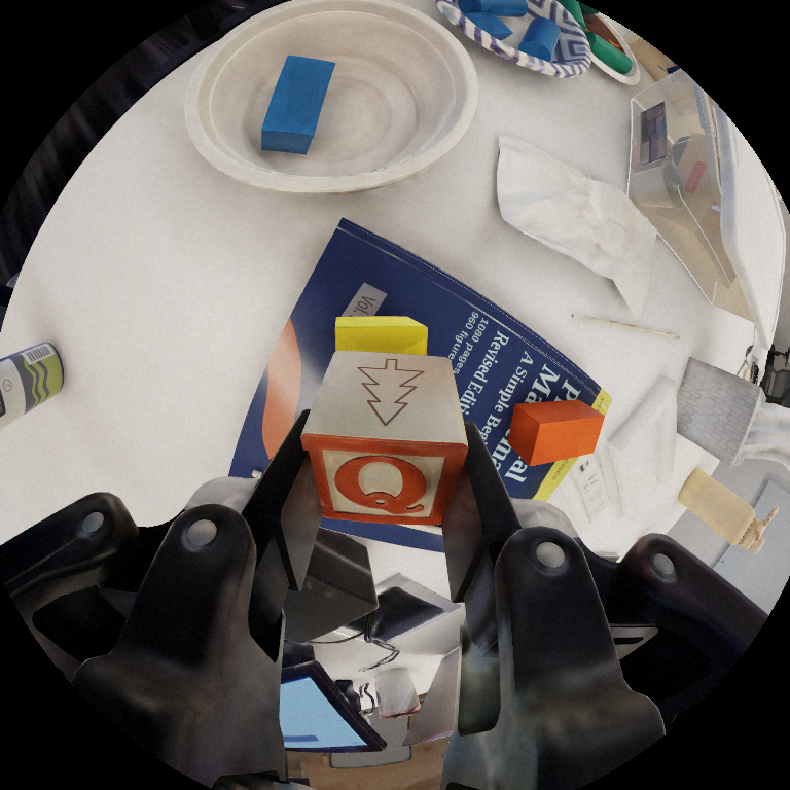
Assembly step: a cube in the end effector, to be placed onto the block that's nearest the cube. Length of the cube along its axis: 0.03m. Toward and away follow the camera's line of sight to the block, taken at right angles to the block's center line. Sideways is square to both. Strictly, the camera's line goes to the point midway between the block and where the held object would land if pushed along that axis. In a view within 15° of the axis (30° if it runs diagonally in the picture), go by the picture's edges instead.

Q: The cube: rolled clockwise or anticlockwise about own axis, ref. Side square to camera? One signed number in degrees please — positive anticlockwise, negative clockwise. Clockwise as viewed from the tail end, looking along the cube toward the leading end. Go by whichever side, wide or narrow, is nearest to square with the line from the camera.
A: 1
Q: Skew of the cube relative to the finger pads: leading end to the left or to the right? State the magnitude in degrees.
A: 0°
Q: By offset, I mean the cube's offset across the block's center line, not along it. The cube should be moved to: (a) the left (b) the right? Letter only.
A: b
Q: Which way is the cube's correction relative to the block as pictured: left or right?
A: Right
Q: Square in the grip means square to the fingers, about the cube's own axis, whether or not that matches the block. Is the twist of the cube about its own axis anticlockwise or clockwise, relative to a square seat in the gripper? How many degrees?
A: Anticlockwise, 1°
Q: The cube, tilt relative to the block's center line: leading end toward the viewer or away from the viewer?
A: Toward
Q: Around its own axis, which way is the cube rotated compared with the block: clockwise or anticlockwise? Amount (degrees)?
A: 0°
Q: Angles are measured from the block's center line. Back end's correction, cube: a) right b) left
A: a
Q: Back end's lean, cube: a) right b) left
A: b
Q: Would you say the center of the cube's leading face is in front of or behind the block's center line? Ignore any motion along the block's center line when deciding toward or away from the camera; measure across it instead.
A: Behind
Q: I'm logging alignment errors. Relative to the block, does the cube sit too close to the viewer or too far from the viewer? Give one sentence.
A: It sits too far from the viewer.
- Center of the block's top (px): (382, 373)
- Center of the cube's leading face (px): (389, 398)
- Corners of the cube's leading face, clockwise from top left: (333, 348), (451, 355), (435, 439), (340, 433)
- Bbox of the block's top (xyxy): [334, 326, 428, 418]
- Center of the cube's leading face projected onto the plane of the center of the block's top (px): (381, 380)
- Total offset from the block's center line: 2.5 mm
